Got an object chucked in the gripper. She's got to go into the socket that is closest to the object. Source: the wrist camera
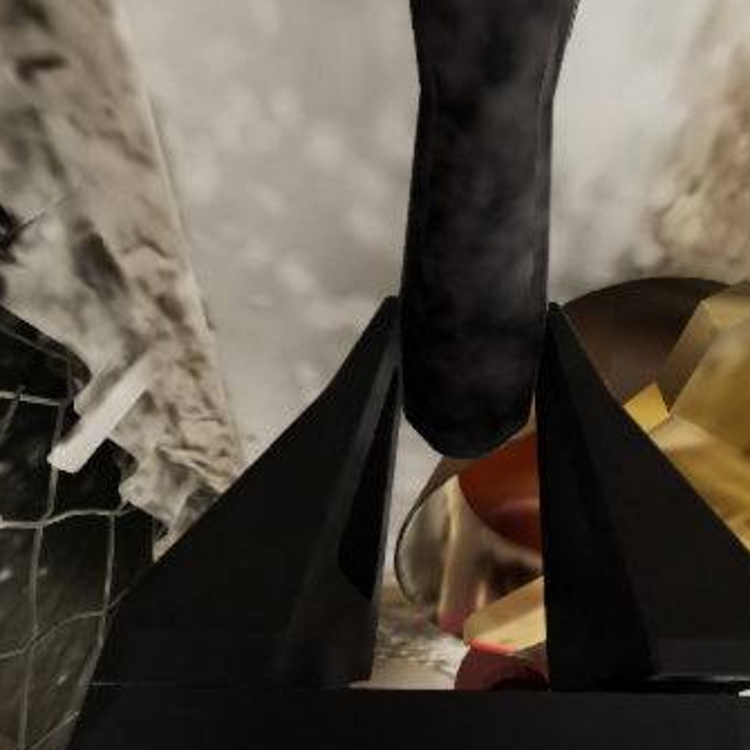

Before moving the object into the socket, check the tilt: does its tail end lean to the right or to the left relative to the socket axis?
Right
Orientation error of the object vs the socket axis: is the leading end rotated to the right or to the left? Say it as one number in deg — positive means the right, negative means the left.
-7.3
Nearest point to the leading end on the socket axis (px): (508, 449)
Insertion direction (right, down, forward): [0.06, 0.73, 0.68]
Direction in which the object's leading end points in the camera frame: [-0.07, 0.77, 0.63]
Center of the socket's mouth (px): (515, 689)
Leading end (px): (464, 445)
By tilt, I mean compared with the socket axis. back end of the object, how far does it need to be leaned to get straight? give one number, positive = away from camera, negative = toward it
-2.9°
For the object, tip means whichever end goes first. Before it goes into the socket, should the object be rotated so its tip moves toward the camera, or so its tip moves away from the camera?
It should be rotated so its tip moves away from the camera.
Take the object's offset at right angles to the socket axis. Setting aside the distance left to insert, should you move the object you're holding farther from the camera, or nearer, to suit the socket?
Nearer
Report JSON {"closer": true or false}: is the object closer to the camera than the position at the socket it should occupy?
{"closer": false}
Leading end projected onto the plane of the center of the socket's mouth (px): (492, 685)
